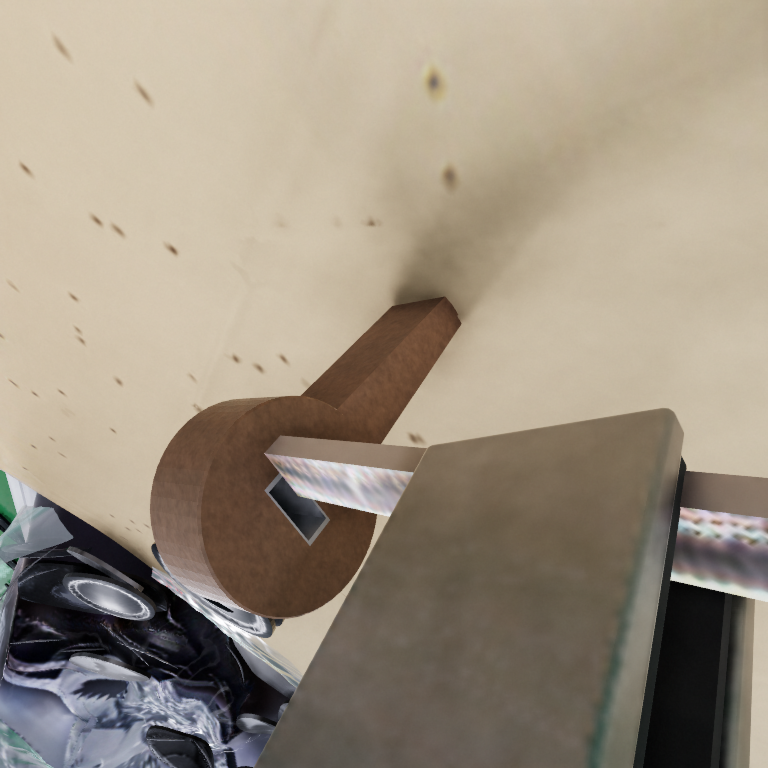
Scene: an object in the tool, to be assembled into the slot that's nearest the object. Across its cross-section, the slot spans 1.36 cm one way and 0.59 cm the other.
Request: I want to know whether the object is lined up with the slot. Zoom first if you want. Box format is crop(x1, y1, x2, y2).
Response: crop(140, 310, 430, 600)
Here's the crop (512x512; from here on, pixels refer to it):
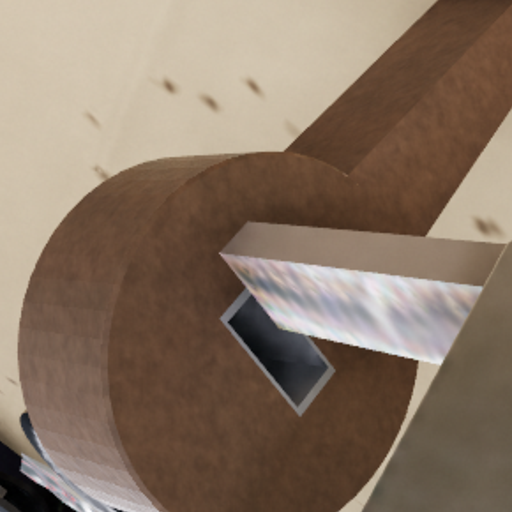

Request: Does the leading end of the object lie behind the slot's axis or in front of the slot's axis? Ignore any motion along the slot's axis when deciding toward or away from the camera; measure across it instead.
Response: in front

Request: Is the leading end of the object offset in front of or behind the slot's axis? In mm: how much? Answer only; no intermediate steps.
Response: 6 mm in front

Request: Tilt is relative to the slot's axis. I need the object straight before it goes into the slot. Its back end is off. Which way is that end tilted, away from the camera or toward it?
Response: Toward the camera.

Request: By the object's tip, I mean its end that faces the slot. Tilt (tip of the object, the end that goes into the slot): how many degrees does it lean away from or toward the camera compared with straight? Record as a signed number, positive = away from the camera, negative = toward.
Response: 3°

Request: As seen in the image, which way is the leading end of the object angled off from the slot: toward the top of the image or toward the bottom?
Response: top
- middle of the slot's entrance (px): (279, 345)
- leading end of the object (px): (259, 275)
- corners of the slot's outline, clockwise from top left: (261, 282), (328, 367), (297, 407), (227, 322)
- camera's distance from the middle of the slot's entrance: 14.4 cm
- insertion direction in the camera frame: [-0.68, 0.05, 0.73]
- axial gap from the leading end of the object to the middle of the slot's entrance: 3 mm
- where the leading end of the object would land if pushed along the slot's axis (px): (246, 274)
